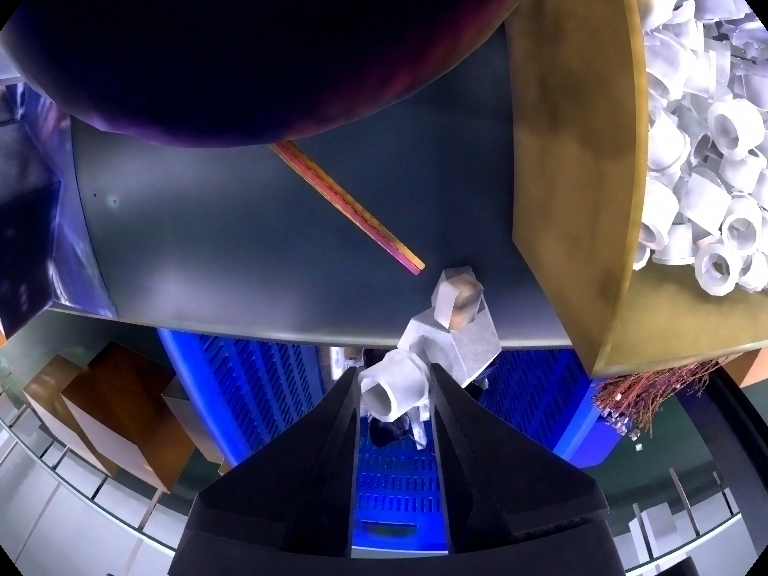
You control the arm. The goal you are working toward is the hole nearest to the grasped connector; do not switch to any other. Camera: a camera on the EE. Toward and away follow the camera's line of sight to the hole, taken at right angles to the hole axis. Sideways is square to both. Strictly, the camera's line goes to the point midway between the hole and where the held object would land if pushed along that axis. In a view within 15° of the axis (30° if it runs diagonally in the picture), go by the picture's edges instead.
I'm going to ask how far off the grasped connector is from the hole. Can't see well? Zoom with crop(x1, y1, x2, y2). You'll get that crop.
crop(350, 300, 490, 440)
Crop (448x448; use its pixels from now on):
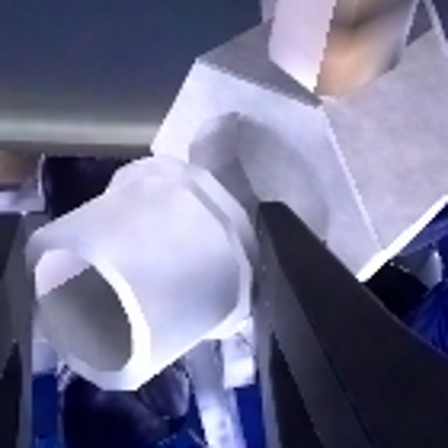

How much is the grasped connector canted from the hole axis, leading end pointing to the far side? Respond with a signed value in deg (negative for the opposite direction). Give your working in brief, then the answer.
If it were straight, the grasped connector would be seen about 56° from end-on
It's seen about 51° from end-on
Its back end leans 56 - 51 = 5° to the near side, so its leading end points to the far side
Final answer: 5

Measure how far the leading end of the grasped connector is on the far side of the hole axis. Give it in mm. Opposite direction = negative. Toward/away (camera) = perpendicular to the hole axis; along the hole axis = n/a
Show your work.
Leading end at (186, 245), hole at (255, 197)
Gap along the axis ≈ 17.0 mm
Pushed straight in, it lands at (276, 183)
Its miss has a component of 25.7 px to the near side
Scale that way ≈ 4.86 px/mm
Offset = 25.7 / 4.86 = 5.3 mm
Final answer: -5.3

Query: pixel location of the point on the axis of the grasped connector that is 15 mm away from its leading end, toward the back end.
(96, 302)

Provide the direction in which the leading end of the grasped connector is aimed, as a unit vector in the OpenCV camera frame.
[0.70, -0.25, 0.67]

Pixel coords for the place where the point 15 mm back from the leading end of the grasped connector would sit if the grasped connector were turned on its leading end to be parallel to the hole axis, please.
(92, 306)
